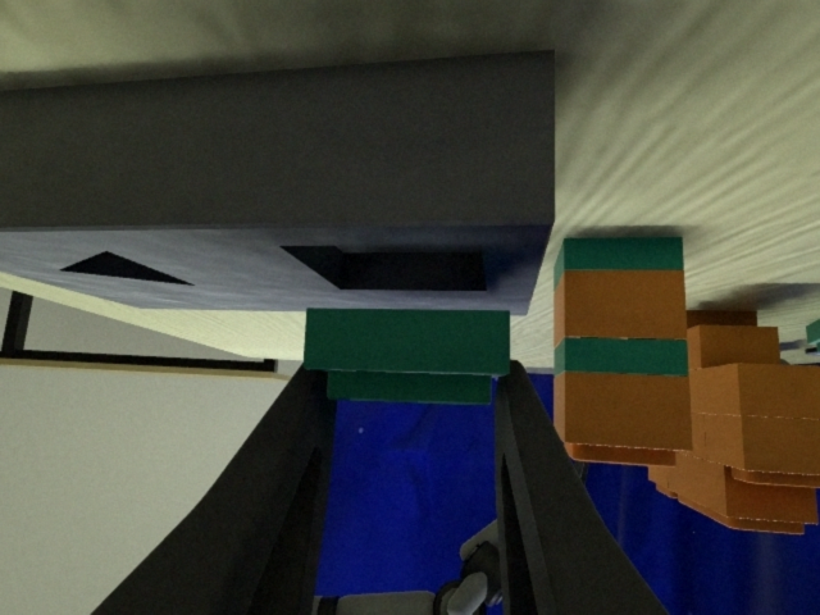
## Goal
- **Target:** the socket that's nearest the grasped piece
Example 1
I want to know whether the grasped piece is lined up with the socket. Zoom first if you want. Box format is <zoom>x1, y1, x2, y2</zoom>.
<zoom>190, 0, 700, 510</zoom>
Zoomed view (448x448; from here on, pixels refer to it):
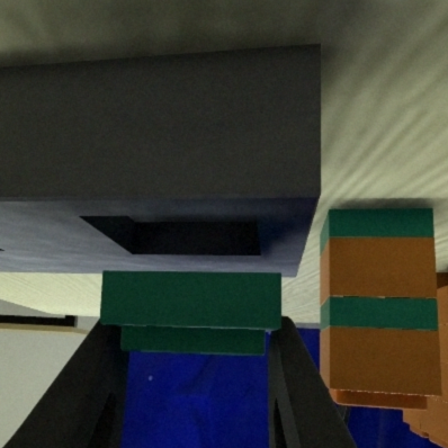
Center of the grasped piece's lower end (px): (200, 282)
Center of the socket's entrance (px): (181, 238)
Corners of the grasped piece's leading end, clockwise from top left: (102, 270), (281, 272), (273, 292), (144, 289)
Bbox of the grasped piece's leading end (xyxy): [102, 270, 281, 292]
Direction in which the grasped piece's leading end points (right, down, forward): [0.03, -0.99, 0.15]
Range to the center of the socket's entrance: 9.4 cm
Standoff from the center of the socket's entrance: 9.2 mm
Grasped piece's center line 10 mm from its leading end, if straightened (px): (197, 330)
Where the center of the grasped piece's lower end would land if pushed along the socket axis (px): (202, 240)
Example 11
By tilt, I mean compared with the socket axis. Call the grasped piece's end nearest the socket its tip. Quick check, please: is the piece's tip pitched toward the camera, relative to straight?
Yes
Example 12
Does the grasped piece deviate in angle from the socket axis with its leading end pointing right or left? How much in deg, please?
Left, 1°
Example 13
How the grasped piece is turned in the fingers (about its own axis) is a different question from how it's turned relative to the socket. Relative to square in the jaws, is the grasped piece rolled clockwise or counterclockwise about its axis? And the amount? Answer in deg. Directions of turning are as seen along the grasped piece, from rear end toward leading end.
Counterclockwise, 4°
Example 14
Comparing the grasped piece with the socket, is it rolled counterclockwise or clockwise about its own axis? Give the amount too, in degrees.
Clockwise, 3°
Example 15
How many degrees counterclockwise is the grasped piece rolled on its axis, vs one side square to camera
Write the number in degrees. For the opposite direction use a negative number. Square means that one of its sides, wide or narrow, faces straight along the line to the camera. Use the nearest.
7
